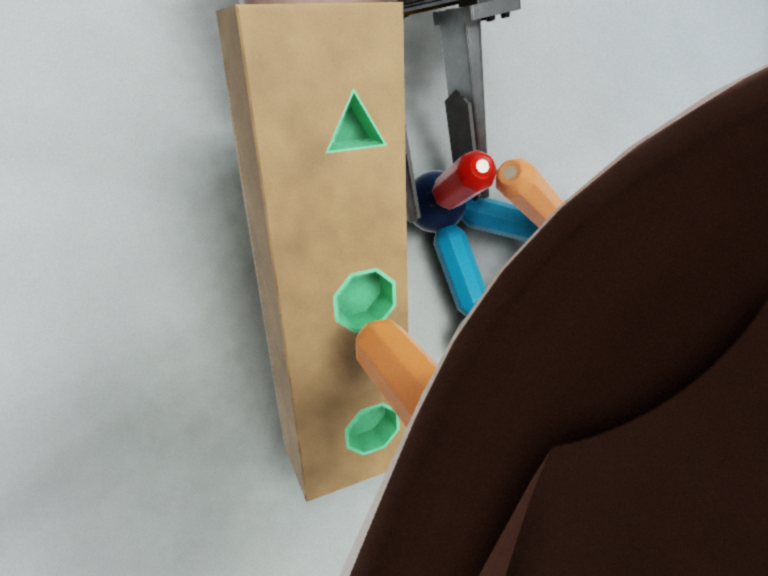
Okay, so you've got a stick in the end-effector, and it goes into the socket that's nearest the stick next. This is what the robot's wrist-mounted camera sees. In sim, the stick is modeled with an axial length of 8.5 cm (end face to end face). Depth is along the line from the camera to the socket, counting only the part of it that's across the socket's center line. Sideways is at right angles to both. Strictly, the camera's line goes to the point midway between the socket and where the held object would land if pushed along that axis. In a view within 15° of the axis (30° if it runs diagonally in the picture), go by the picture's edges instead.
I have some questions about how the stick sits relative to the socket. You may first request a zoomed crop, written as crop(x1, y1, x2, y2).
crop(280, 230, 470, 420)
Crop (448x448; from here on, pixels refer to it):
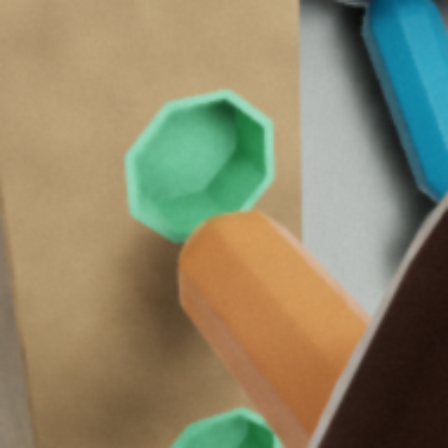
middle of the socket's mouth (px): (202, 167)
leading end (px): (218, 247)
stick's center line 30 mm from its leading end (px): (314, 362)
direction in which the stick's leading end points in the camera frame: [-0.42, -0.40, 0.82]
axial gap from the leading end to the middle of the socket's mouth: 15.2 mm
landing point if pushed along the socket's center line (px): (179, 201)

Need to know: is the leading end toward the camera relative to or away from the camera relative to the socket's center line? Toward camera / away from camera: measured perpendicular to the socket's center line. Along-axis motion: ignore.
away

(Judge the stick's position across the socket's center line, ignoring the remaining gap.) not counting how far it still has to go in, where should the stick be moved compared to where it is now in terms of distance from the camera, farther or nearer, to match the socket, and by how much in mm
nearer, 1.9 mm

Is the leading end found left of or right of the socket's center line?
left
